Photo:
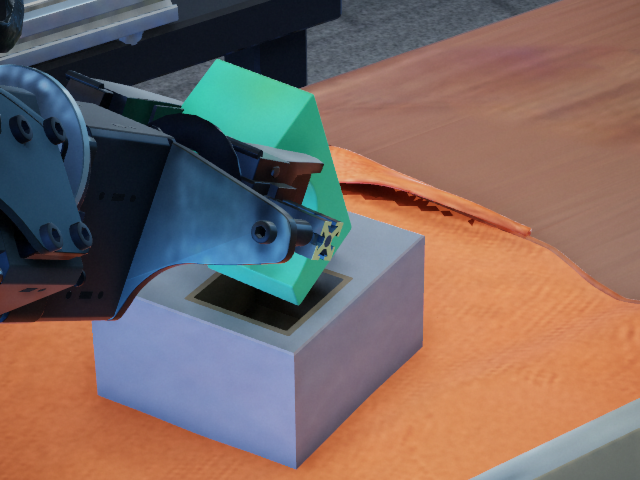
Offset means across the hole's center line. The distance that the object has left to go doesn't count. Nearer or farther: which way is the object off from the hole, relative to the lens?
Farther
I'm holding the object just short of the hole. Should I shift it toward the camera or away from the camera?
I should shift it toward the camera.
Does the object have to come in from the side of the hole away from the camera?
Yes
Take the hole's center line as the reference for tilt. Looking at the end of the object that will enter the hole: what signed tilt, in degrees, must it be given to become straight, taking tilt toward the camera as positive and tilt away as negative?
22°
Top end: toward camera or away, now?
toward
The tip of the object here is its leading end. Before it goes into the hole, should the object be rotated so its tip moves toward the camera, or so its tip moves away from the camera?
It should be rotated so its tip moves toward the camera.
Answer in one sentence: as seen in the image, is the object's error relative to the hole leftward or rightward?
Its error is rightward.
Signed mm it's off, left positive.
-3.4 mm
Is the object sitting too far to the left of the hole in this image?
No
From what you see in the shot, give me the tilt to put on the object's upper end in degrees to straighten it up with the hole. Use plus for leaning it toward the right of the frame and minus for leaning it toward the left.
10°
